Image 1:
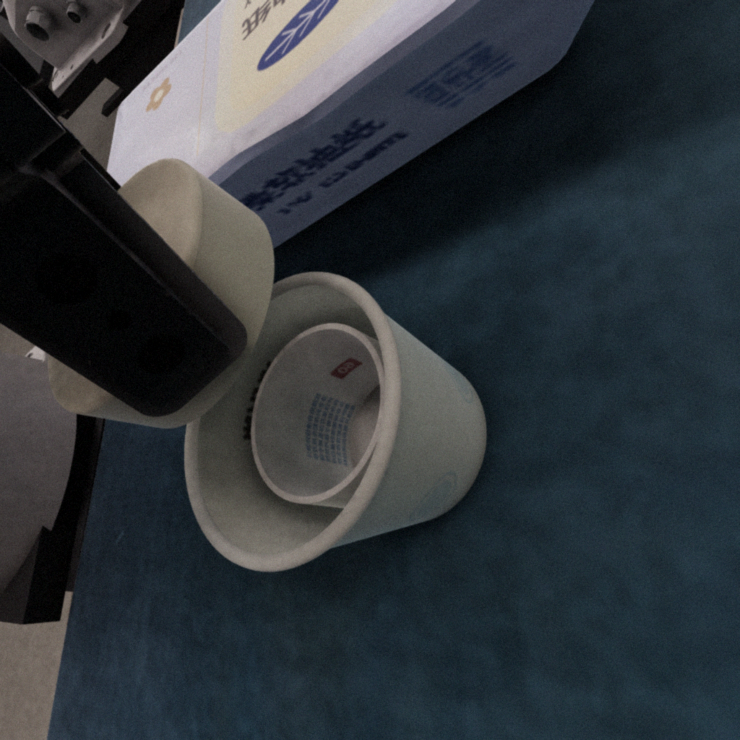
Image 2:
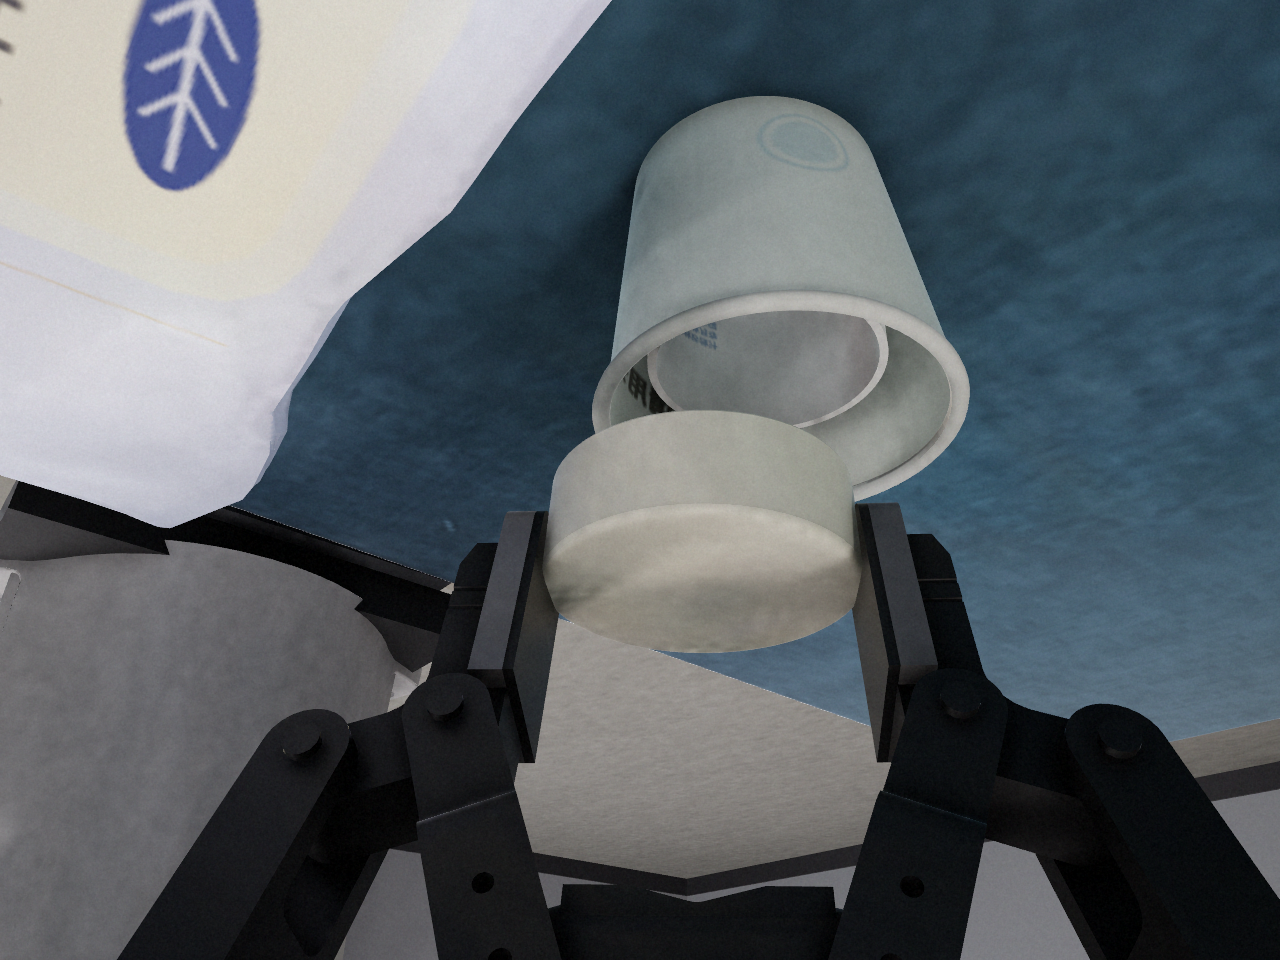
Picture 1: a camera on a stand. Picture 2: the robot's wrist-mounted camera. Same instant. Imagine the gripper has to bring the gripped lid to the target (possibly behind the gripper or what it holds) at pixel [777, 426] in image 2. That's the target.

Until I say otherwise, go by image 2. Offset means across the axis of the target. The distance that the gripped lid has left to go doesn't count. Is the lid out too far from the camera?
No
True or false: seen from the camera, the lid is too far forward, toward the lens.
True
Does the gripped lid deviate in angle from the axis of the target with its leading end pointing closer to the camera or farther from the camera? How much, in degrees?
Farther, 1°
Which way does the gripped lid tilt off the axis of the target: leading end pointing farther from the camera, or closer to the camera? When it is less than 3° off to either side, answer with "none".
none
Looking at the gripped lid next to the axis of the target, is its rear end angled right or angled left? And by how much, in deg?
Left, 1°
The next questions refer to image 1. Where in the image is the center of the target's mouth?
[271, 409]
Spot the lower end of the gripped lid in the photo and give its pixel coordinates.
[194, 314]
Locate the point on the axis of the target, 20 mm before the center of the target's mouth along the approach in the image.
[201, 390]
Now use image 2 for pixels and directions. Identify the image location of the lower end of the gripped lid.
[700, 496]
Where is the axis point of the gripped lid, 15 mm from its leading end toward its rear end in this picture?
[701, 571]
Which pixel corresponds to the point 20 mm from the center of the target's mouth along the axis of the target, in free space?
[783, 513]
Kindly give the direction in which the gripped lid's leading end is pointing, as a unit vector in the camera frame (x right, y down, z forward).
[0.03, -0.85, 0.53]
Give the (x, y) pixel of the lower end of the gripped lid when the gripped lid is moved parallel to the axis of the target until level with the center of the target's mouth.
[699, 396]
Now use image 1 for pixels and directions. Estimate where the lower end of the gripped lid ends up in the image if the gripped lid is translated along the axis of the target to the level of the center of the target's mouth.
[268, 343]
